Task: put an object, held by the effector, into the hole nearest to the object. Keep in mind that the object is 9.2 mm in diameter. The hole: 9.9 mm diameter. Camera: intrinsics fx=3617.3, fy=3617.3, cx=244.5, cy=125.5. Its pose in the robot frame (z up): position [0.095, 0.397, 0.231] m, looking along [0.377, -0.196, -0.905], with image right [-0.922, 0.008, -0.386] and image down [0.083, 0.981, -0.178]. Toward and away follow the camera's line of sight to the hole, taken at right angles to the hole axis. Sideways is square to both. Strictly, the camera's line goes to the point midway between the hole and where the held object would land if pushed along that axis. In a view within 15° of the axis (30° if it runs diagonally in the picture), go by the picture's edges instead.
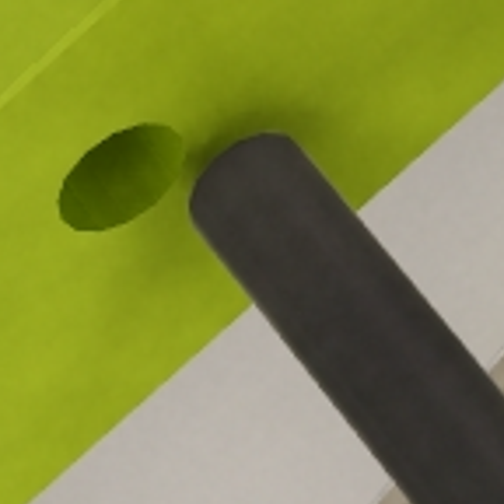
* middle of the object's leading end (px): (239, 176)
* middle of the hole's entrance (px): (121, 178)
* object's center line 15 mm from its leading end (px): (359, 326)
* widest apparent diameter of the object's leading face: 133 px
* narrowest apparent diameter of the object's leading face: 71 px
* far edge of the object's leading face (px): (259, 205)
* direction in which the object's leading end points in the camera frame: [-0.53, -0.65, 0.54]
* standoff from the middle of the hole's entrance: 3 mm
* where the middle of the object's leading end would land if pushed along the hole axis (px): (218, 148)
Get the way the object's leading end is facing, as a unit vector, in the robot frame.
[0.64, -0.75, -0.17]
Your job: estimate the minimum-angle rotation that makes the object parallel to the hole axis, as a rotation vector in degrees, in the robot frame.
[1, 1, -1]
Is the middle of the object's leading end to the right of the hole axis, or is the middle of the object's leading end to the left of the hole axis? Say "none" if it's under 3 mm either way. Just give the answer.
right
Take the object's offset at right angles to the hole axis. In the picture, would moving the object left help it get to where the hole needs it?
Yes
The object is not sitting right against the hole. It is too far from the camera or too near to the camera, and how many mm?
Too far from the camera, by 4 mm.
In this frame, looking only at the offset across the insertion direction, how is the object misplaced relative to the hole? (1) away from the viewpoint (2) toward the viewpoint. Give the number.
1
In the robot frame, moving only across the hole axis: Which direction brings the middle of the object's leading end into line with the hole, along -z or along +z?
+z
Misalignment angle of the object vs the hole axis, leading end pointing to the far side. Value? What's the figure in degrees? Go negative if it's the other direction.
-1
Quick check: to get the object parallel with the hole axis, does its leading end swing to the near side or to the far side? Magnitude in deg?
1° to the far side
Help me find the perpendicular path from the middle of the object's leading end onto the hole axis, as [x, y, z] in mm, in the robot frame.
[4.9, 2.6, 5.3]
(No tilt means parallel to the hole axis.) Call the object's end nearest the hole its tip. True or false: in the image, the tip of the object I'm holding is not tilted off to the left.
False
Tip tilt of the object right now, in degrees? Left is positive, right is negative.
+2°
